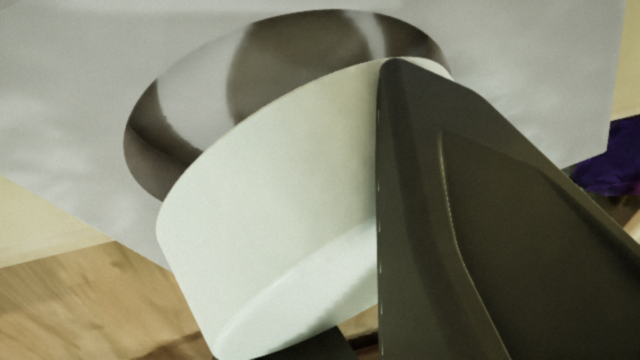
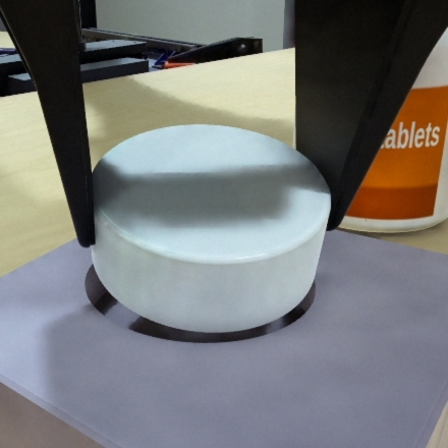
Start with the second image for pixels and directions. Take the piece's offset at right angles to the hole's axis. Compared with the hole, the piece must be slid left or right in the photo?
Left
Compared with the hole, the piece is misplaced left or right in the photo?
Right
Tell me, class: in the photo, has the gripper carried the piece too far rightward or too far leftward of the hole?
It has carried it too far rightward.
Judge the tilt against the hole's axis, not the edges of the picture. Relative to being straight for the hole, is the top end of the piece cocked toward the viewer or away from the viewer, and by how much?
Toward the viewer, 15.1°
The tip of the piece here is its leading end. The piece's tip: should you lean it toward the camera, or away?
toward
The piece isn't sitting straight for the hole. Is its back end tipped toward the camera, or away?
Toward
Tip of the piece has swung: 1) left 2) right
1
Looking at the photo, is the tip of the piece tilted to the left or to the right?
To the left.
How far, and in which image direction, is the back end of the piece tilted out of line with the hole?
3.6° to the right
